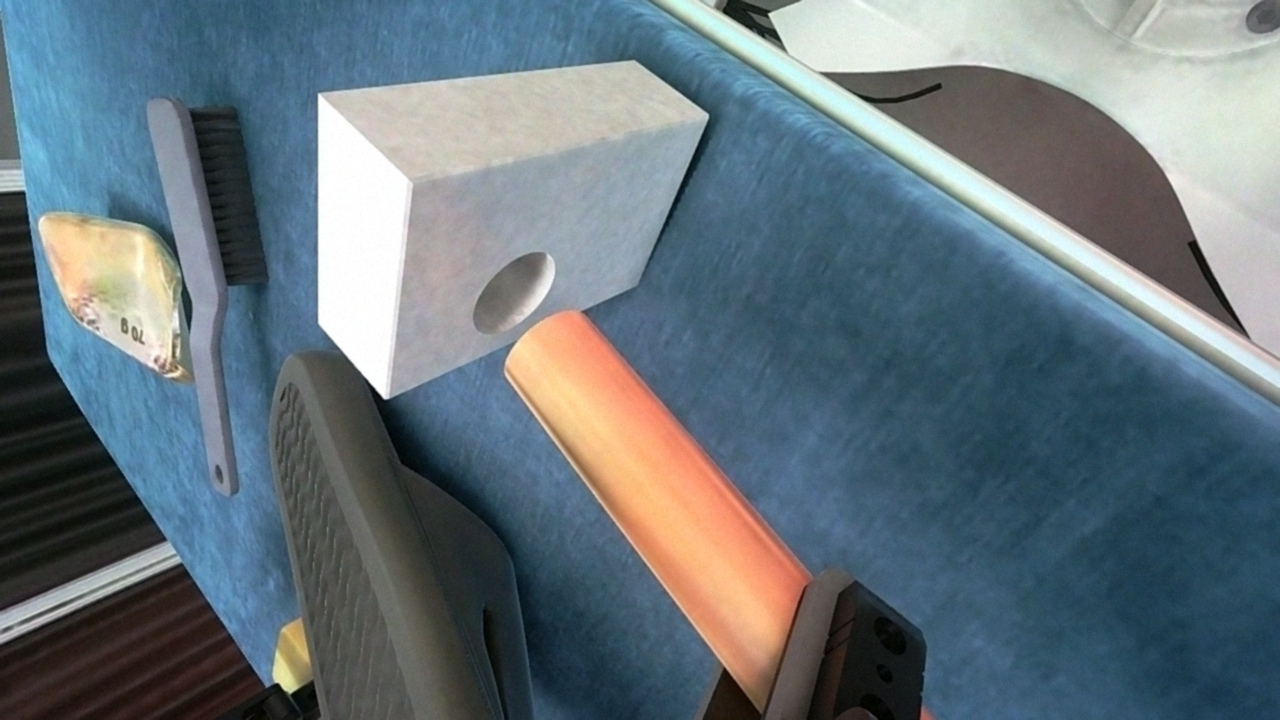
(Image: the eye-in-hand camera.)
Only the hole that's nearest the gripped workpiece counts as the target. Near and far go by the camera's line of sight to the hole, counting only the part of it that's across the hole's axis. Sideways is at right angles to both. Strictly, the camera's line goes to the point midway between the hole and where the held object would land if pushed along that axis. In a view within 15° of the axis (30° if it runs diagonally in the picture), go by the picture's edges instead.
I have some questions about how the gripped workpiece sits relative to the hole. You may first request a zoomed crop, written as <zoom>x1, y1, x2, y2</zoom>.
<zoom>390, 180, 870, 660</zoom>
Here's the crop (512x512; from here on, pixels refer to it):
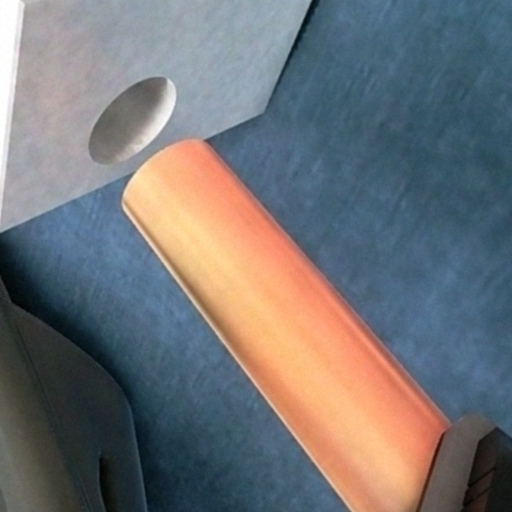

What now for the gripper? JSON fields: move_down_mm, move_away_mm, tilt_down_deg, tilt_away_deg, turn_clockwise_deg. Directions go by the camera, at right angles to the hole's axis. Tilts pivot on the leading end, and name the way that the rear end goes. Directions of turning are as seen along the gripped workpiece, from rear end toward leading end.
{"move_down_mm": -3.9, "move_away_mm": -3.1, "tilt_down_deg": -6, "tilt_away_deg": 2, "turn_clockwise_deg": 0}

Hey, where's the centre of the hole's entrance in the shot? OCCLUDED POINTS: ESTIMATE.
[134, 121]

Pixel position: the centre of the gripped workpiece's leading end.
[166, 176]

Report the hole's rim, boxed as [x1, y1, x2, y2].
[88, 77, 176, 164]

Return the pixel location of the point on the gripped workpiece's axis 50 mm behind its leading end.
[304, 347]

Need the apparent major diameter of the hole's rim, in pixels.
111 px

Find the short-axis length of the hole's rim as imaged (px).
55 px

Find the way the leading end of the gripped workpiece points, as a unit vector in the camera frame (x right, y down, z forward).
[-0.61, -0.70, 0.36]

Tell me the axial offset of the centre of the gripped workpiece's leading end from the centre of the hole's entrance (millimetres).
14.1 mm

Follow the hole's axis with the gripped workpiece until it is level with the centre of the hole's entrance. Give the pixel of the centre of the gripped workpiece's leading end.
[127, 138]
